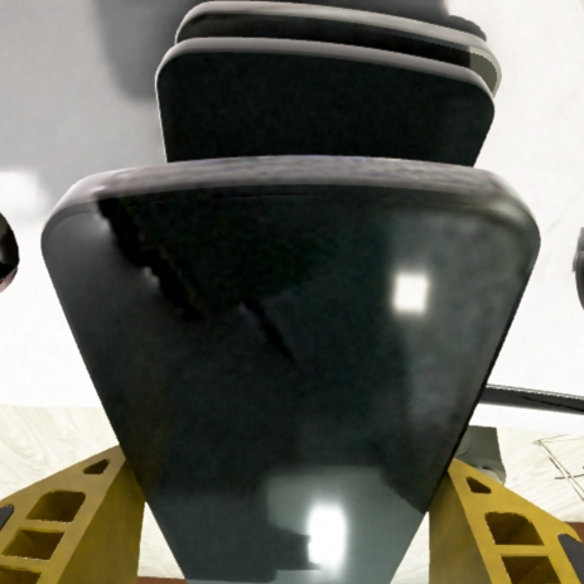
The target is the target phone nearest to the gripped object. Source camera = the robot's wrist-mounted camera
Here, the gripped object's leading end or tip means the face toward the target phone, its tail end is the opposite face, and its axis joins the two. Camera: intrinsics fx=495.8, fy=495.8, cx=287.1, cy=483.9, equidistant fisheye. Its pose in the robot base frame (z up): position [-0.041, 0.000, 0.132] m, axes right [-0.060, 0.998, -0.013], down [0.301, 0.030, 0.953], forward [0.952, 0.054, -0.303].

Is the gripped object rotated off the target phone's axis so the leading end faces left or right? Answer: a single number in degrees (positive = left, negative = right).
-1
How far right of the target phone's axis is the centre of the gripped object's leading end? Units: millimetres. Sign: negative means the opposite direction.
-3.9
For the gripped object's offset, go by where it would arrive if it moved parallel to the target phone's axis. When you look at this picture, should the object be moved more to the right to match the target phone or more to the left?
right
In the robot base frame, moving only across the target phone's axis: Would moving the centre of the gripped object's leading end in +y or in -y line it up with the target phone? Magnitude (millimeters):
+y, 4.2 mm
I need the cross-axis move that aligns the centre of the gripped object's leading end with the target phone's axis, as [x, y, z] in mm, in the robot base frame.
[4.2, 4.2, 0.0]
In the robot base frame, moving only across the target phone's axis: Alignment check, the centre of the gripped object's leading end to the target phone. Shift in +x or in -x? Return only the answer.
+x
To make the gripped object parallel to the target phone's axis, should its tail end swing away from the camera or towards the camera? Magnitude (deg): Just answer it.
away, 14°
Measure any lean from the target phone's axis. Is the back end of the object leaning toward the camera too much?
Yes
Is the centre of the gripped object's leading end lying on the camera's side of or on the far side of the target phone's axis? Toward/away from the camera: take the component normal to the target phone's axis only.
camera's side
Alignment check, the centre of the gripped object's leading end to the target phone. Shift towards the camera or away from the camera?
away
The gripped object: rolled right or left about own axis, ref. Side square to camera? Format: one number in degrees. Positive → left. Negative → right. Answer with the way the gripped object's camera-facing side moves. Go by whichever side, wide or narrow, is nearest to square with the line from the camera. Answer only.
1
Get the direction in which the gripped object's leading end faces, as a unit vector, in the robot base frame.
[0.24, 0.03, -0.97]
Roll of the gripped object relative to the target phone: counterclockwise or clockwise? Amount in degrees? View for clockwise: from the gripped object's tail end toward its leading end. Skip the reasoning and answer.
counterclockwise, 4°
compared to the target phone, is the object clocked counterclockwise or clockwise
counterclockwise
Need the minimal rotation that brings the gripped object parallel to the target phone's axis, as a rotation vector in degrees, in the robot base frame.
[-2, 14, 0]
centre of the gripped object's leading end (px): (288, 453)
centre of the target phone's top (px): (302, 294)
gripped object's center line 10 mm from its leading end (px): (286, 487)
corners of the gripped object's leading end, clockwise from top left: (50, 169), (530, 175), (382, 570), (194, 564)
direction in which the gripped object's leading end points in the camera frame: [0.03, -0.85, 0.52]
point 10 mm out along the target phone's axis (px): (302, 320)
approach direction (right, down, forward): [0.01, -0.95, 0.30]
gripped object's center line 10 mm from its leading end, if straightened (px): (287, 492)
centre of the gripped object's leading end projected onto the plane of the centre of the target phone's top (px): (290, 285)
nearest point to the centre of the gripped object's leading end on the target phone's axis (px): (303, 460)
